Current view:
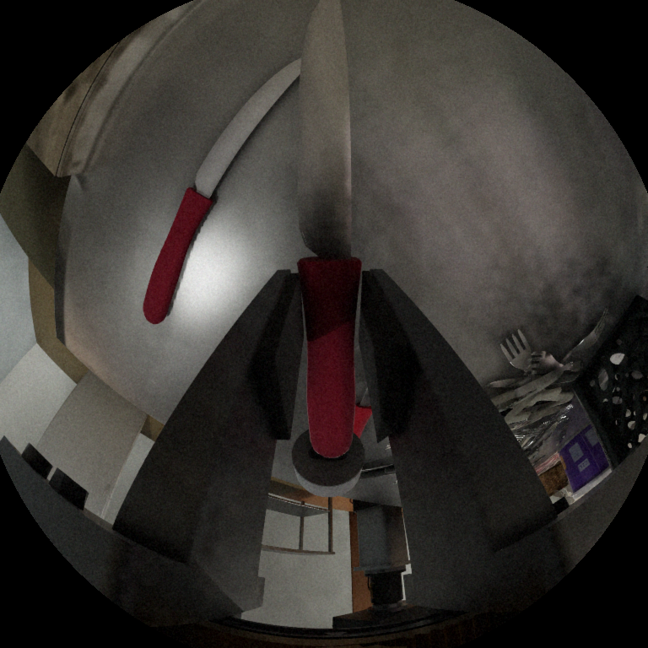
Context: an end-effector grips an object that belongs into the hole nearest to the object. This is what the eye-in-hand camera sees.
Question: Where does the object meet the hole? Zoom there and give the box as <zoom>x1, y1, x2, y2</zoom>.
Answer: <zoom>250, 330, 400, 480</zoom>
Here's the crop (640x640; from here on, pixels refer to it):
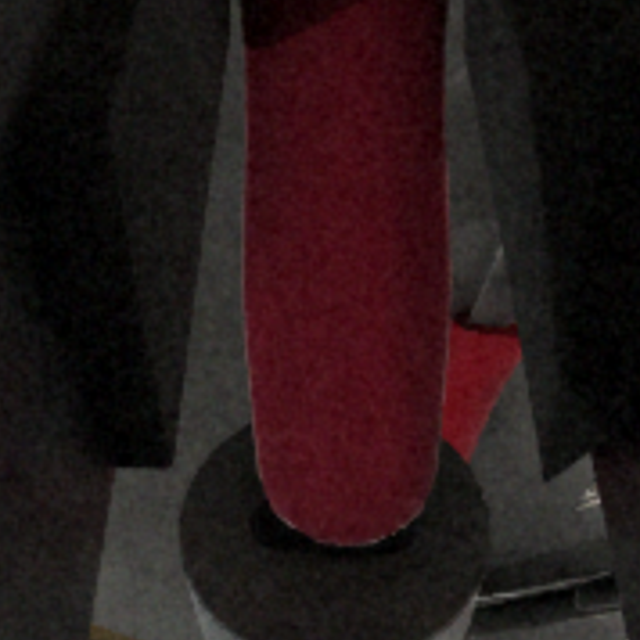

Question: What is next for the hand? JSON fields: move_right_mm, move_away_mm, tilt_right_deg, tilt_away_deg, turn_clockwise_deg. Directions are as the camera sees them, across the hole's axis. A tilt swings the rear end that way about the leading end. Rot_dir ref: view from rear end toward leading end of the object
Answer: {"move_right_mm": -1.5, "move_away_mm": 2.7, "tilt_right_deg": 0, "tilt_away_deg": -3, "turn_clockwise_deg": 0}
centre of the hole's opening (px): (335, 525)
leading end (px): (347, 529)
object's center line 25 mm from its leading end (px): (347, 417)
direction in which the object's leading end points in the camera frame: [0.02, 0.87, 0.50]
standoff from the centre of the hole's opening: 4 mm
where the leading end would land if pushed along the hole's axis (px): (346, 543)
